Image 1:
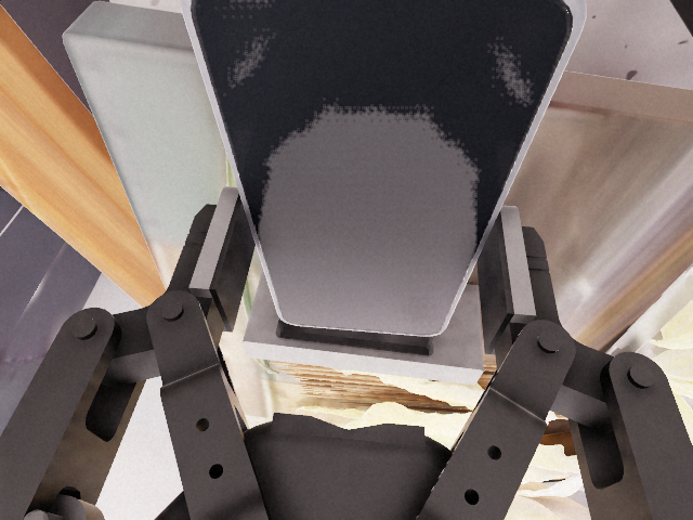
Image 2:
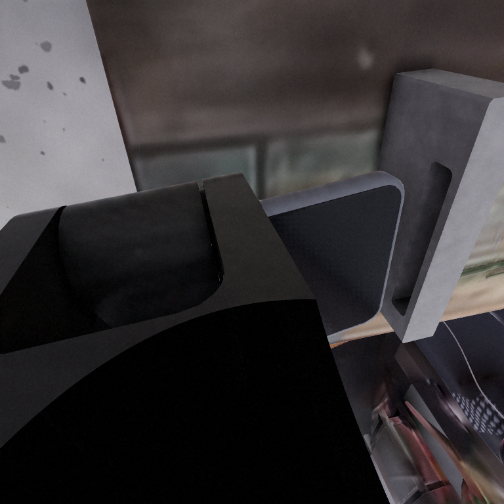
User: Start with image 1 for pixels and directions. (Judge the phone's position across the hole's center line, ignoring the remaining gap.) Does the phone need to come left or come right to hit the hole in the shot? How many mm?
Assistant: Left, 2.0 mm
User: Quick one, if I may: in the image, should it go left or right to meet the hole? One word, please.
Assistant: left
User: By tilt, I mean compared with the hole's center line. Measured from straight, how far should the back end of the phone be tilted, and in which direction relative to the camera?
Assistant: 6°, away from the camera
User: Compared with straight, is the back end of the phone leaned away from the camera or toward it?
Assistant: Toward the camera
